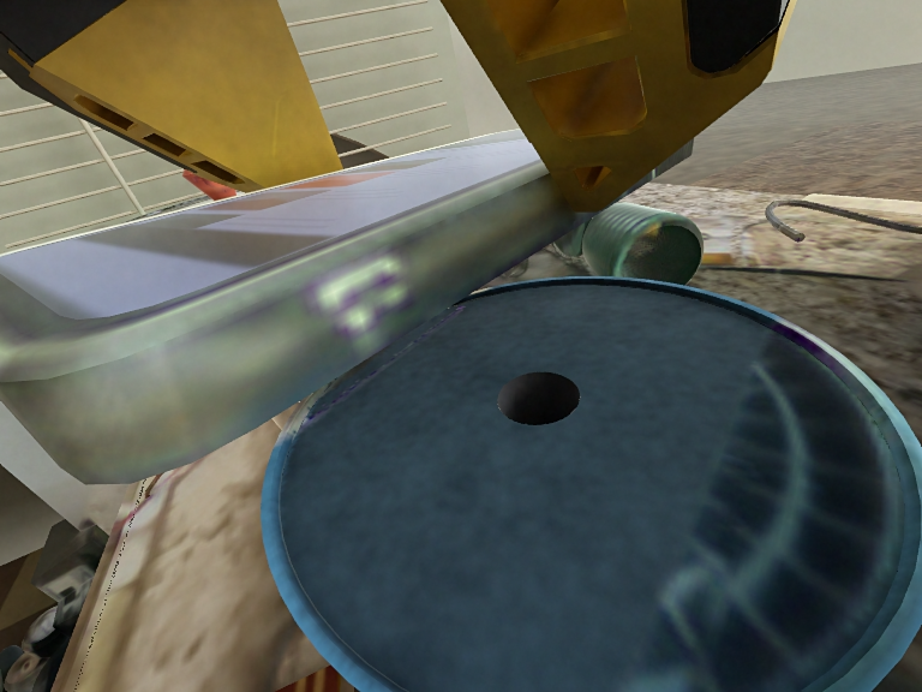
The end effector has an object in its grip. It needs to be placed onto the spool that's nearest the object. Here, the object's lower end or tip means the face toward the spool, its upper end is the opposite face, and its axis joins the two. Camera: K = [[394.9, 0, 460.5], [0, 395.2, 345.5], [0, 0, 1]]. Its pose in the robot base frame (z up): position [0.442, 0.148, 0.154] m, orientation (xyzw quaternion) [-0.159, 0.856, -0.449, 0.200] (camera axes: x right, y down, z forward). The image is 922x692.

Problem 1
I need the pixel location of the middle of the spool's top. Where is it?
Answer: (535, 395)

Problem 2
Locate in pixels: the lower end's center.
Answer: (450, 212)

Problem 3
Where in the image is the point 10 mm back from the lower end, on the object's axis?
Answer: (444, 171)

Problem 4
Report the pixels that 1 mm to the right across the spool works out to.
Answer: 4.1

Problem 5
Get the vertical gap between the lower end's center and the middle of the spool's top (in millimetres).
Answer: 40.4

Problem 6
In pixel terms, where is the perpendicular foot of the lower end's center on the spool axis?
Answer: (514, 234)

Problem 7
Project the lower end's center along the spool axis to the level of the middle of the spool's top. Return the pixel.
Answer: (478, 343)

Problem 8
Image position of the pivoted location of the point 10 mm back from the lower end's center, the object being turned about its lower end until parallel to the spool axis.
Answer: (442, 172)

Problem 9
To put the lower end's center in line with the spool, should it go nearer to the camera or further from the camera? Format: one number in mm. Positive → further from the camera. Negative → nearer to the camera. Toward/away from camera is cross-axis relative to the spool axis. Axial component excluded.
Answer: -29.0

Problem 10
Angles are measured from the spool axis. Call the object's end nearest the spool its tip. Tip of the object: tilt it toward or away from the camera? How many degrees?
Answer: Away, 3°

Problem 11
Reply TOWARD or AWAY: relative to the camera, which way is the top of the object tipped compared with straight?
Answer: AWAY

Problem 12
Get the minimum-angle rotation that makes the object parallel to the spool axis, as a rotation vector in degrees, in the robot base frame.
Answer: [-4, 2, 0]

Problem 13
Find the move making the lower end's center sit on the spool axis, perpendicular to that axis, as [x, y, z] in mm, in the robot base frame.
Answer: [-25.2, 19.5, 0.0]

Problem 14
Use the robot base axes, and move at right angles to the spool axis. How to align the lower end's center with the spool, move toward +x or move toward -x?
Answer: -x

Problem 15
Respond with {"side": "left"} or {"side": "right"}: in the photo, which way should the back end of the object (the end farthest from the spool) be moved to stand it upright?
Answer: {"side": "left"}

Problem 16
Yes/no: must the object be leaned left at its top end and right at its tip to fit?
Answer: yes

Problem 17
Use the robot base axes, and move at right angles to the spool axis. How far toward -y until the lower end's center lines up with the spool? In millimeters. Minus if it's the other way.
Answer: -19.5
